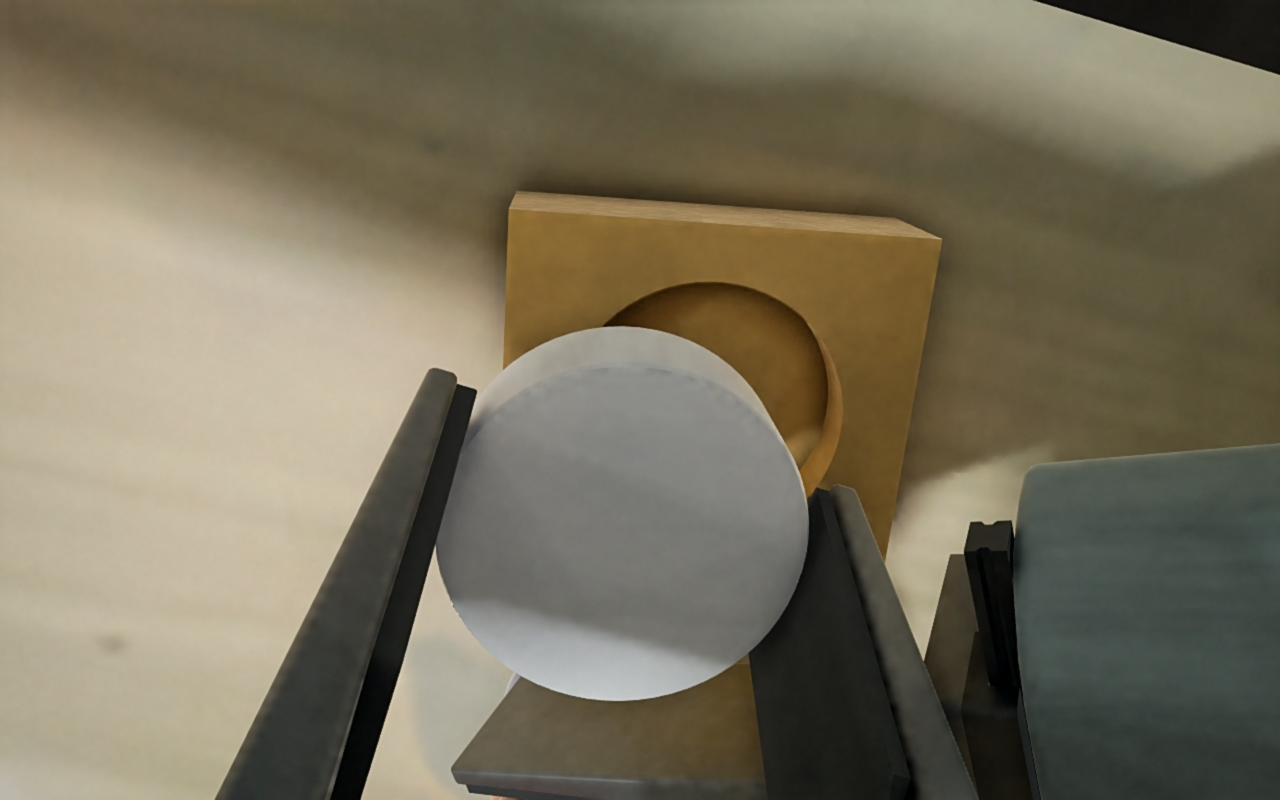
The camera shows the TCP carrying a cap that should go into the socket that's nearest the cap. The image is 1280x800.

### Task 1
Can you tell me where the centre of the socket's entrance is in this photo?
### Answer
(703, 420)

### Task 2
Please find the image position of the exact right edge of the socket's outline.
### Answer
(840, 386)

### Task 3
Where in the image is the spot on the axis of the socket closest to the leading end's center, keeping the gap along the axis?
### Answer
(732, 495)

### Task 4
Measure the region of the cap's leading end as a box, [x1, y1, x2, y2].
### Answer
[452, 327, 782, 630]

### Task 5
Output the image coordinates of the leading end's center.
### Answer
(618, 487)

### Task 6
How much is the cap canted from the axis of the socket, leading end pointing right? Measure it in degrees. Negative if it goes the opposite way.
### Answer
0

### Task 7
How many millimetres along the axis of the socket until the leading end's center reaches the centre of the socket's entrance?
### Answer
35.0 mm

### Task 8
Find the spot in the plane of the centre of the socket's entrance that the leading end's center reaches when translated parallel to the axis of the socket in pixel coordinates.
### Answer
(610, 413)

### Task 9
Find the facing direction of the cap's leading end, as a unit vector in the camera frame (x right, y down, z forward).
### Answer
[-0.06, -0.32, 0.95]

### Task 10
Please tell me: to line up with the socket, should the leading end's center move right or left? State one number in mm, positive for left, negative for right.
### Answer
-17.2

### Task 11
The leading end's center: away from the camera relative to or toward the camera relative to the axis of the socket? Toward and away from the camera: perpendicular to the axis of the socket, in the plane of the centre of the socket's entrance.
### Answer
Toward
